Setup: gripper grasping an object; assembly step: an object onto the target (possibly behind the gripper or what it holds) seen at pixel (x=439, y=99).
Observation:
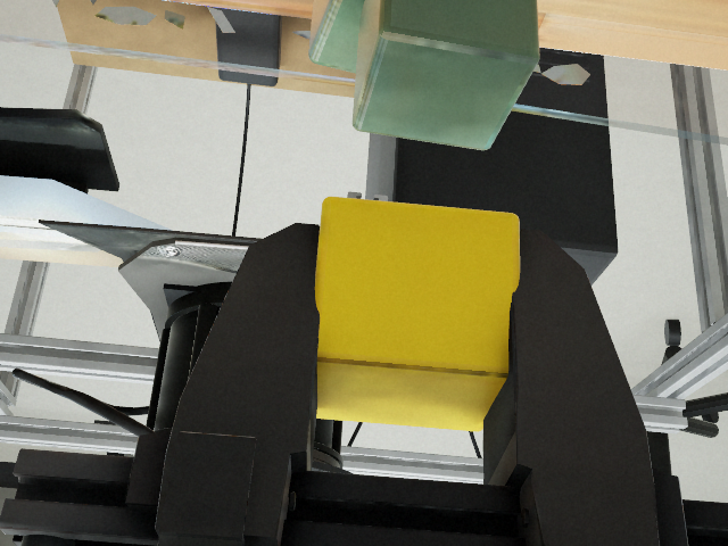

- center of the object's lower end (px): (411, 246)
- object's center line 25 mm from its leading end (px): (404, 392)
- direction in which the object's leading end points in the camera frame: [0.07, -0.90, 0.44]

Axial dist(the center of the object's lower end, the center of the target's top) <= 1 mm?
no
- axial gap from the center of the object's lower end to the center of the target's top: 33.0 mm
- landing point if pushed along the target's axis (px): (418, 85)

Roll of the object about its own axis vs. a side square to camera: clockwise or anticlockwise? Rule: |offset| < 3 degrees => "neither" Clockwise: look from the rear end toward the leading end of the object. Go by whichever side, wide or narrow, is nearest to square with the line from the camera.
clockwise

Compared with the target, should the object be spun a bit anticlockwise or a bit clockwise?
clockwise

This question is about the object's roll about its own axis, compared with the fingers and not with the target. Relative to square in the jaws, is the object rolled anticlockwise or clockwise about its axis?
clockwise

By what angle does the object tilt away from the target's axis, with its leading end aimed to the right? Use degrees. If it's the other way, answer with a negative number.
0

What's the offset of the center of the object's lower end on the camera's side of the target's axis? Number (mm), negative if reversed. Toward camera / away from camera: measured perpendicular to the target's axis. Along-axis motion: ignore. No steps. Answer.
3.8

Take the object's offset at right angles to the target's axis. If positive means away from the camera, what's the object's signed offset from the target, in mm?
-3.8 mm

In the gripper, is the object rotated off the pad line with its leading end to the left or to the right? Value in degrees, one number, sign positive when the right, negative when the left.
0
